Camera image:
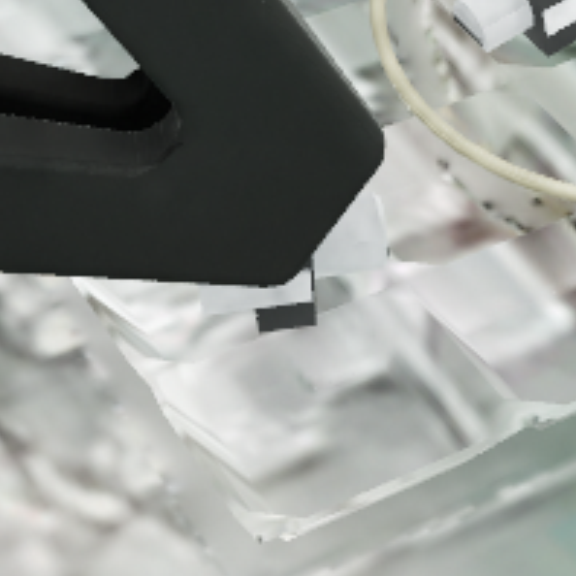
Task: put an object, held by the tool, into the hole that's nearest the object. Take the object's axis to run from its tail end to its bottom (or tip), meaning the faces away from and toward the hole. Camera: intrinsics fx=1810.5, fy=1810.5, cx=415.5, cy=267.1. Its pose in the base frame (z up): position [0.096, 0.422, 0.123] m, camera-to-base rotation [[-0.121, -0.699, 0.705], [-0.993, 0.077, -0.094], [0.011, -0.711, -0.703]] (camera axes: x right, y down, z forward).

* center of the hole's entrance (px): [336, 403]
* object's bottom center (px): [279, 286]
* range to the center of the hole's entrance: 15.0 cm
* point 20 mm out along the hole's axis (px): [331, 226]
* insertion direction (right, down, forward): [-0.01, 0.71, 0.70]
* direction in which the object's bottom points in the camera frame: [0.00, 0.71, 0.71]
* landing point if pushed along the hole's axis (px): [283, 364]

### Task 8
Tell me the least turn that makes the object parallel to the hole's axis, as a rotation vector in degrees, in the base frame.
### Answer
[1, 0, 0]

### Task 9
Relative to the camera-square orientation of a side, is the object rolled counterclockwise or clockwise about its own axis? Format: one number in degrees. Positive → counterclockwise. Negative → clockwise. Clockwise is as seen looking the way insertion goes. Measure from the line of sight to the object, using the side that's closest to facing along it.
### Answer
5

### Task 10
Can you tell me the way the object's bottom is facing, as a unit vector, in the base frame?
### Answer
[0.00, -0.01, -1.00]

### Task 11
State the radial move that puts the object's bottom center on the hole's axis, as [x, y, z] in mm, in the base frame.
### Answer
[-4.7, -4.0, 0.0]

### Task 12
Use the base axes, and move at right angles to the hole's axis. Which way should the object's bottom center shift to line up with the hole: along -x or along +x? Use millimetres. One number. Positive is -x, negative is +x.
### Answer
4.7

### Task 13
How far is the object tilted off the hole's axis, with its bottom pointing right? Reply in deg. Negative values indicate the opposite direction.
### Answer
1

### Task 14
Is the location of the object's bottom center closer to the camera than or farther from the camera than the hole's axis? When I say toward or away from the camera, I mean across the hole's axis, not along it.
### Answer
farther

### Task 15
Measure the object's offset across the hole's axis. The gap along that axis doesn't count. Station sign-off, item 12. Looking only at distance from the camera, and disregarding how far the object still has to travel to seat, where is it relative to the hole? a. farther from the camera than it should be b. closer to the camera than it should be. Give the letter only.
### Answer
a

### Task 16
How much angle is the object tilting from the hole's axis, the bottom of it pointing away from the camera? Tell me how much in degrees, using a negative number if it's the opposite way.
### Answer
0

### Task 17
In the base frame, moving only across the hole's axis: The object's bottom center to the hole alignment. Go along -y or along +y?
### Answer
-y
